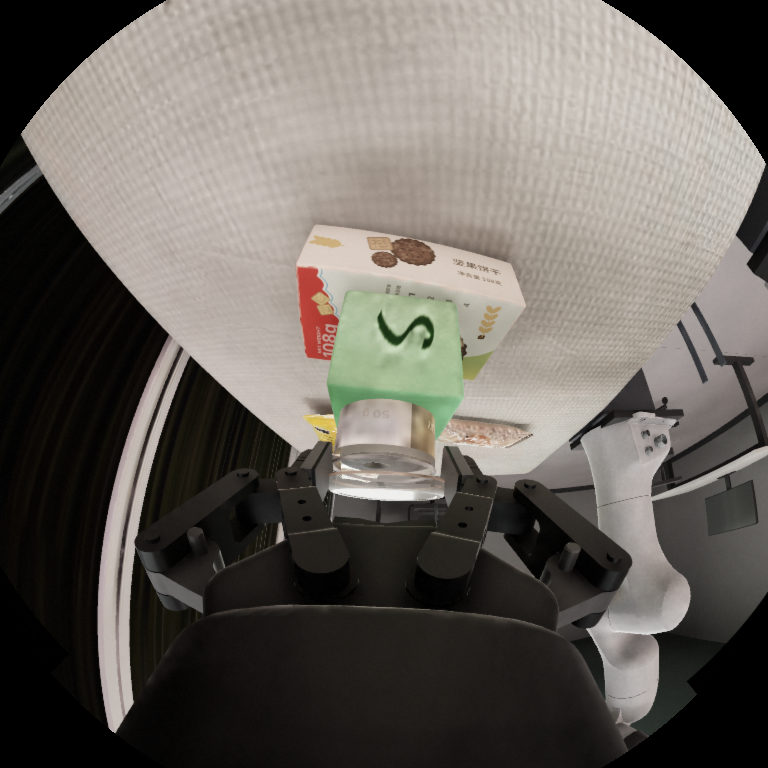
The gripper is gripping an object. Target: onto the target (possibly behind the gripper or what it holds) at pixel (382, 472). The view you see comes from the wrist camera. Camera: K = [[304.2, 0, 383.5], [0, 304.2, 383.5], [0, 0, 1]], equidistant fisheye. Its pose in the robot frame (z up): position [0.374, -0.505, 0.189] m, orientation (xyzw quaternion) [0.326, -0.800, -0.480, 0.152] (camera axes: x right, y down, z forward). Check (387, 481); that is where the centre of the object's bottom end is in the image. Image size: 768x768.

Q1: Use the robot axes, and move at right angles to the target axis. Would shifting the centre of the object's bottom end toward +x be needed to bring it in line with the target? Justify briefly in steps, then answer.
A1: Move to the right ≈ -2.7 mm, along [-0.75, -0.66, 0.00]
Move further from the camera ≈ 5.7 mm, along [-0.66, 0.75, 0.00]
x: -2.7 × -0.75 + 5.7 × -0.66 = -1.7 mm
Final answer: No

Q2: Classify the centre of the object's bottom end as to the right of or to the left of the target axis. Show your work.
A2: Leading end at (387, 481), target at (382, 472)
Gap along the axis ≈ 6.0 mm
Pushed straight on, it lands at (388, 470)
Its miss has a component of 5.0 px to the right
Scale that way ≈ 1.83 px/mm
Offset = 5.0 / 1.83 = 2.7 mm
Final answer: Right

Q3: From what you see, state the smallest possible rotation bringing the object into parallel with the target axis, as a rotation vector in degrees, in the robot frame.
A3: [2, 2, 0]

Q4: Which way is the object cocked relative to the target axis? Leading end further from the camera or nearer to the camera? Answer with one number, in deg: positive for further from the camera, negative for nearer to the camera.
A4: -3

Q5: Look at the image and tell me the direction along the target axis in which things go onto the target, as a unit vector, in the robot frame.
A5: [0.00, 0.00, -1.00]

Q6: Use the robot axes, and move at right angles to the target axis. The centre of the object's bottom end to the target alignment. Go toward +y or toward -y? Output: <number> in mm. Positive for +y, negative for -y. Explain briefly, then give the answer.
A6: Move to the right ≈ -2.7 mm, along [-0.75, -0.66, 0.00]
Move further from the camera ≈ 5.7 mm, along [-0.66, 0.75, 0.00]
y: -2.7 × -0.66 + 5.7 × 0.75 = 6.1 mm
Final answer: 6.1

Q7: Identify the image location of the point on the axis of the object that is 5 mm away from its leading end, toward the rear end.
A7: (386, 490)

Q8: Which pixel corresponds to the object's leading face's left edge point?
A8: (328, 476)

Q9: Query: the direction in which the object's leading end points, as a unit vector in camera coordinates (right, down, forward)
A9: [0.06, -0.89, 0.45]

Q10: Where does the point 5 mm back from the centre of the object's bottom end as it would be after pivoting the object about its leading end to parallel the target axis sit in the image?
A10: (386, 490)
